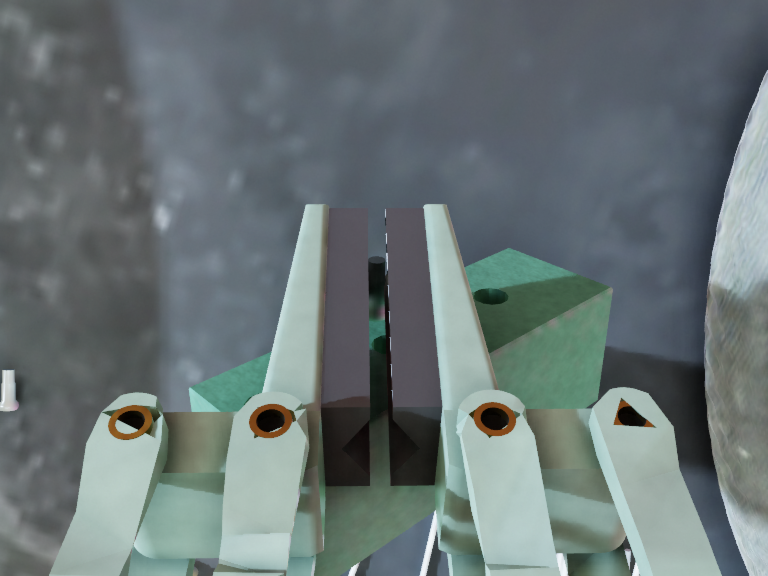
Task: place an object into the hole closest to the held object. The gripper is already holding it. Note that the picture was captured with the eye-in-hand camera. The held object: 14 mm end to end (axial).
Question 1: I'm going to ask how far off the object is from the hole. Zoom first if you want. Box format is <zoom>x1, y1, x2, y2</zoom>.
<zoom>280, 220, 440, 380</zoom>
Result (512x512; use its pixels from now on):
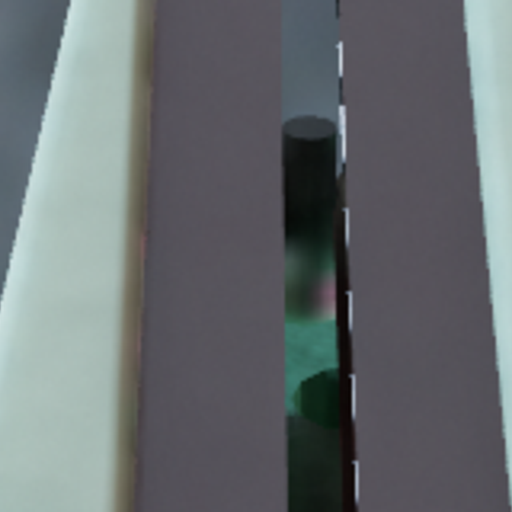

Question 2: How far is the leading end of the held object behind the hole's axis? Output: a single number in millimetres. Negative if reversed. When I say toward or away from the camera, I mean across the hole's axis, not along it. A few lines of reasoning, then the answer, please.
Leading end at [304, 309], hole at [355, 398]
Gap along the axis ≈ 3.9 mm
Pushed straight in, it lands at [305, 359]
Its miss has a component of 39.4 px away from the viewer
Scale that way ≈ 7.63 px/mm
Offset = 39.4 / 7.63 = 5.2 mm
Final answer: 5.2

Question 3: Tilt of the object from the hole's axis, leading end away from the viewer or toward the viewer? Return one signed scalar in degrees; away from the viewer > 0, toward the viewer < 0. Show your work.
If it were straight, the object would be seen about 61° from end-on
It's seen about 60° from end-on
Its rear end leans 61 - 60 = 1° toward the viewer, so its leading end points away from the viewer
Final answer: 1

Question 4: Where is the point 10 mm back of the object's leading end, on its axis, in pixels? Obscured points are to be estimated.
[308, 176]

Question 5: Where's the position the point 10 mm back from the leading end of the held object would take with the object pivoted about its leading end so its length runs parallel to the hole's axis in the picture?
[303, 175]
